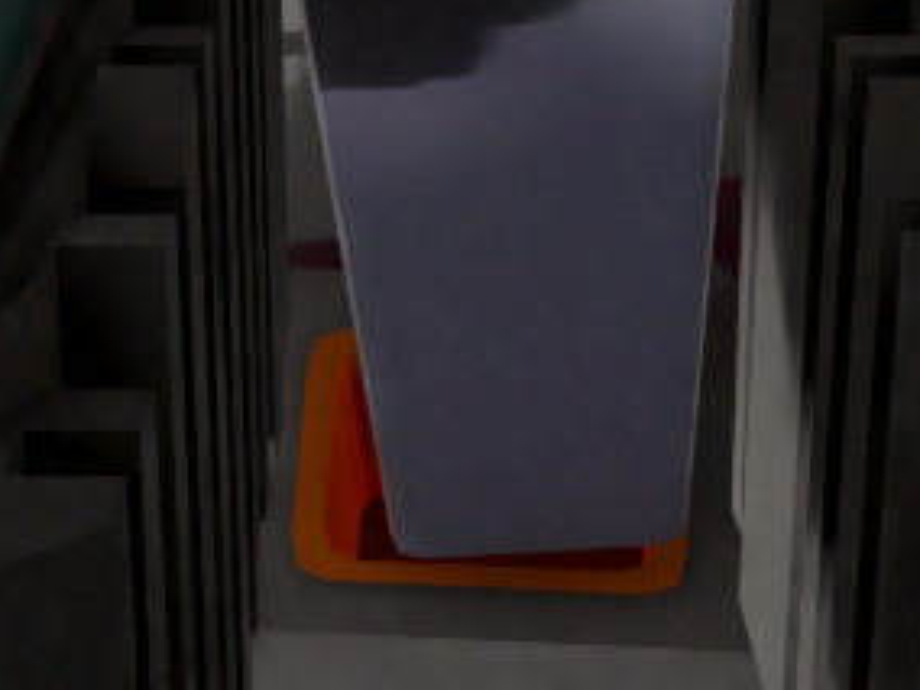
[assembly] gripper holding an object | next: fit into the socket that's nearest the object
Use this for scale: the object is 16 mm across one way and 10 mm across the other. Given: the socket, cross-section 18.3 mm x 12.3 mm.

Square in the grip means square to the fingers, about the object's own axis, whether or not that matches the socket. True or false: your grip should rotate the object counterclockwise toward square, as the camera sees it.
False
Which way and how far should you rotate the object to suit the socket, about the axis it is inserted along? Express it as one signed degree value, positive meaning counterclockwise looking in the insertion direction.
-5.5°
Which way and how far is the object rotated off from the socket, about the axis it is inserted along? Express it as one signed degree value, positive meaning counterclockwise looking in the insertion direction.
+5.5°
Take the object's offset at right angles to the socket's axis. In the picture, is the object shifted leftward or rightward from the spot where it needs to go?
It's shifted rightward.
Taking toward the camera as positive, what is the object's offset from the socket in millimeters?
1.9 mm
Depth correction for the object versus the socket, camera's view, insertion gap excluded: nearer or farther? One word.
farther
